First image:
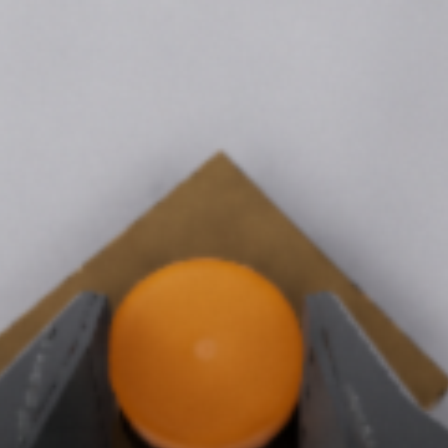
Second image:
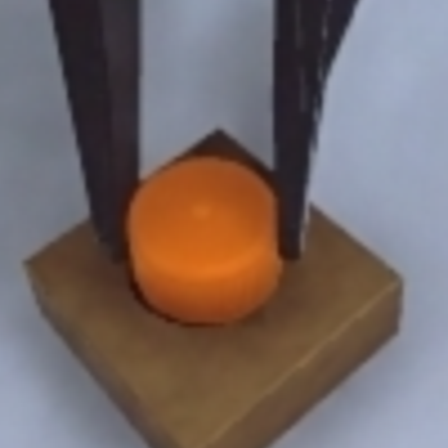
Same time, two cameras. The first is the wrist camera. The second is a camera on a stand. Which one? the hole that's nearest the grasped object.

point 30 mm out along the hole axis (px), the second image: (180, 114)
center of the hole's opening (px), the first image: (216, 390)
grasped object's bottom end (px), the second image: (207, 260)
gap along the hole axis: 2 mm
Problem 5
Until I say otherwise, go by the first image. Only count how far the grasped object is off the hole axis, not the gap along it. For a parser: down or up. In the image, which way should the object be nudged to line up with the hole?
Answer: down
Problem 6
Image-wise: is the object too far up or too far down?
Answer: Too far up
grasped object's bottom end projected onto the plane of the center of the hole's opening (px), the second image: (208, 267)
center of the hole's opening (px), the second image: (202, 255)
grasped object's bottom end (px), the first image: (207, 371)
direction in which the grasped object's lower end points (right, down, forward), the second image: [0.10, 0.74, 0.66]
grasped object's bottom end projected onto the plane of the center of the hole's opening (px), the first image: (208, 374)
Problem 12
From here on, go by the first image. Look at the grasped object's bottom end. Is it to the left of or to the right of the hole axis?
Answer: left
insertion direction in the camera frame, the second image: [0.12, 0.73, 0.67]
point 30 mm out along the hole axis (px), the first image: (214, 323)
